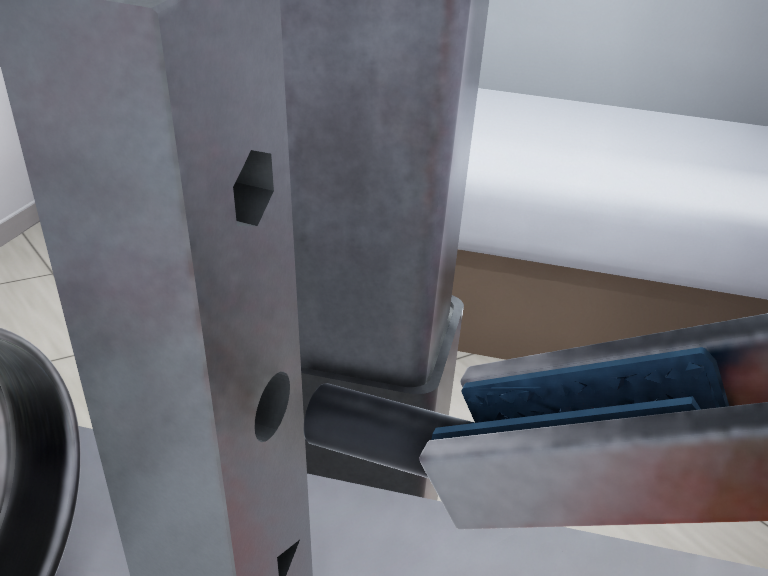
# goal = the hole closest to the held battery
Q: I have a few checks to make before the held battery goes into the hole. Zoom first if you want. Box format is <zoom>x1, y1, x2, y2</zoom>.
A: <zoom>230, 300, 460, 530</zoom>
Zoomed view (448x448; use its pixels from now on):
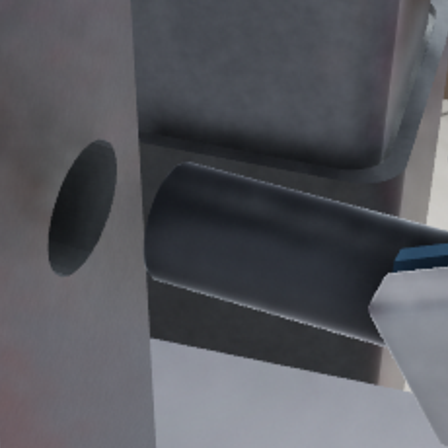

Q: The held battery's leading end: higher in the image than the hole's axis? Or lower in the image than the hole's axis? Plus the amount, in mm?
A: higher, 1.6 mm

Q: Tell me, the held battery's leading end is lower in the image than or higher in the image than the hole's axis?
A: higher

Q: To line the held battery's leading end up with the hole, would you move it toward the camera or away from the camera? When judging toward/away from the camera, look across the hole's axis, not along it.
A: toward

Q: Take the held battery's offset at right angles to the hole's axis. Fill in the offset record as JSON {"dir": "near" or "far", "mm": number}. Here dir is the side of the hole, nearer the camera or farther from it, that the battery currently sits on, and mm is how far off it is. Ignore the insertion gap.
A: {"dir": "far", "mm": 4.6}

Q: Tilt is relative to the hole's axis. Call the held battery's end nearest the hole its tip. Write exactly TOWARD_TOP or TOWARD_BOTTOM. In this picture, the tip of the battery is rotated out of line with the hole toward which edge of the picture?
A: TOWARD_BOTTOM

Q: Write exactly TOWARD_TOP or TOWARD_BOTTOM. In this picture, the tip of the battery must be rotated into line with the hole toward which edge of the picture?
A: TOWARD_TOP
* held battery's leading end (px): (158, 216)
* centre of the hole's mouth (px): (83, 207)
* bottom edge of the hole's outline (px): (60, 276)
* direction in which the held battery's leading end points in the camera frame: [-0.93, -0.21, 0.31]
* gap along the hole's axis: 7.4 mm
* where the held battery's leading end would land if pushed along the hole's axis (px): (102, 199)
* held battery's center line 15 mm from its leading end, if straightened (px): (275, 253)
